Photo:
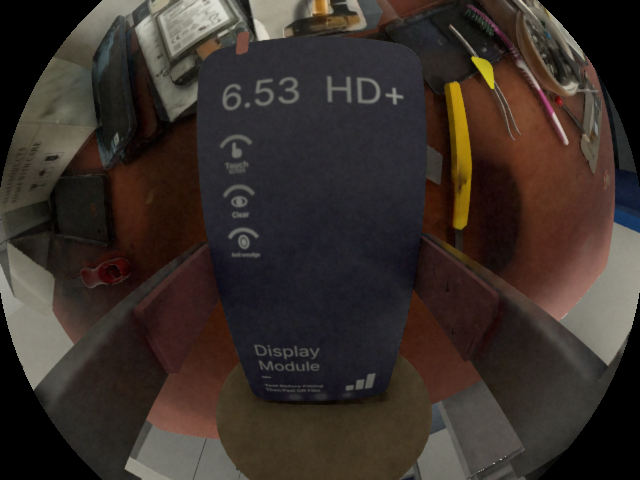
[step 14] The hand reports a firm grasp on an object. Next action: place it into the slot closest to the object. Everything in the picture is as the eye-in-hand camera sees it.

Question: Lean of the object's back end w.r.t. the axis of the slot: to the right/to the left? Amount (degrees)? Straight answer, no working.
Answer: Left, 1 deg

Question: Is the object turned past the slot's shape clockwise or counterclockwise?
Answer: counterclockwise

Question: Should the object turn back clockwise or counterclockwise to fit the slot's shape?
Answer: clockwise

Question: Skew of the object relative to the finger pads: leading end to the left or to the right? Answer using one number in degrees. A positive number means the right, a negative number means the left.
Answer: 0

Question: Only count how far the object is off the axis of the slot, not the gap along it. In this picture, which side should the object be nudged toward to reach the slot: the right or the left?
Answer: It should be nudged toward the right.

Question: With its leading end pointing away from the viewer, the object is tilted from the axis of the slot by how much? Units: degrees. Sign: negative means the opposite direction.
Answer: 0

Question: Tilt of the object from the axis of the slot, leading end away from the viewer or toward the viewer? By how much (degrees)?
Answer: 0 deg

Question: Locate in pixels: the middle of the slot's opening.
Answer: [324, 399]

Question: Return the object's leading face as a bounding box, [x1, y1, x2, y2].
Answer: [262, 388, 378, 401]

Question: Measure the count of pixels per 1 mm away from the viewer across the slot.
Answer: 1.4

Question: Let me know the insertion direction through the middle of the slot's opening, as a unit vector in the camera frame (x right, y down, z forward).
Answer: [0.00, 0.95, 0.31]

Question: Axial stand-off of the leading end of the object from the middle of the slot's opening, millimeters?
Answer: 2 mm

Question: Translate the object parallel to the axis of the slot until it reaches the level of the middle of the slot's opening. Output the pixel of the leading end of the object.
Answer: [320, 398]

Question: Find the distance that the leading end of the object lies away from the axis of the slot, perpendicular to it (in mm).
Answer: 3 mm
